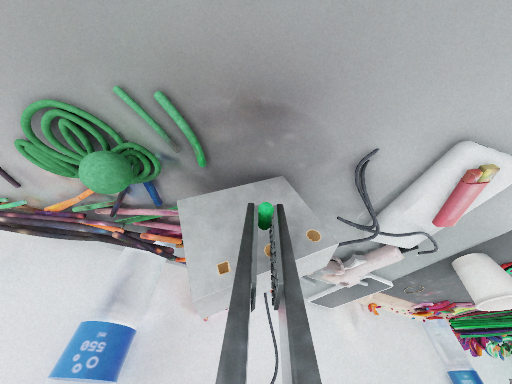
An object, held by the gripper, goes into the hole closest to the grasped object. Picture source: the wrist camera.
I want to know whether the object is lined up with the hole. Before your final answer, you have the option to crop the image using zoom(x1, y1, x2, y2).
zoom(200, 180, 300, 280)
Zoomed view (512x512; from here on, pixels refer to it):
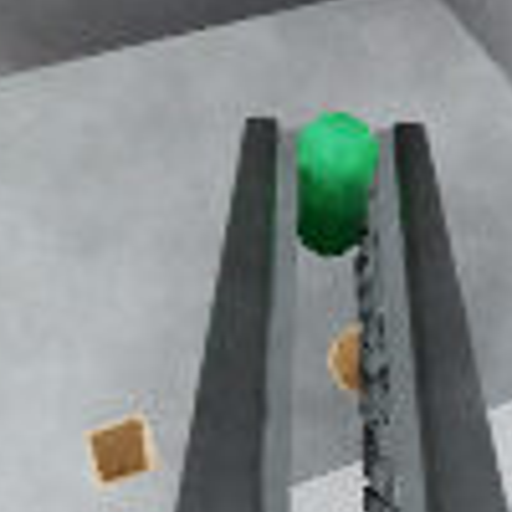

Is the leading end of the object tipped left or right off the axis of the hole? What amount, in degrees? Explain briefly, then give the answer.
Leading end at [328, 235]
20 mm back along its center line: [338, 137]
If it were straight, that would be at [338, 126]
The difference has a component of 1.9 px right
At about 8.81 px/mm, that's 1.9 / 8.81 = 0.2 mm
Its tail end leans asin(0.2 / 20) = 1° that way, so its leading end points left
So: left, 1 degree

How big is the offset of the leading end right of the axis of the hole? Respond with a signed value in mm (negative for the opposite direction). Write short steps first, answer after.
Leading end at [328, 235], hole at [369, 360]
Gap along the axis ≈ 28.2 mm
Pushed straight in, it lands at [316, 355]
Its miss has a component of 53.0 px left
Scale that way ≈ 6.85 px/mm
Offset = 53.0 / 6.85 = 7.7 mm
So: -7.7

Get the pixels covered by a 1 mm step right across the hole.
6.9

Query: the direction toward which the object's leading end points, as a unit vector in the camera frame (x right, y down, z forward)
[-0.03, 0.68, 0.73]

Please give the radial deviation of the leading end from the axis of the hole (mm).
7.7 mm
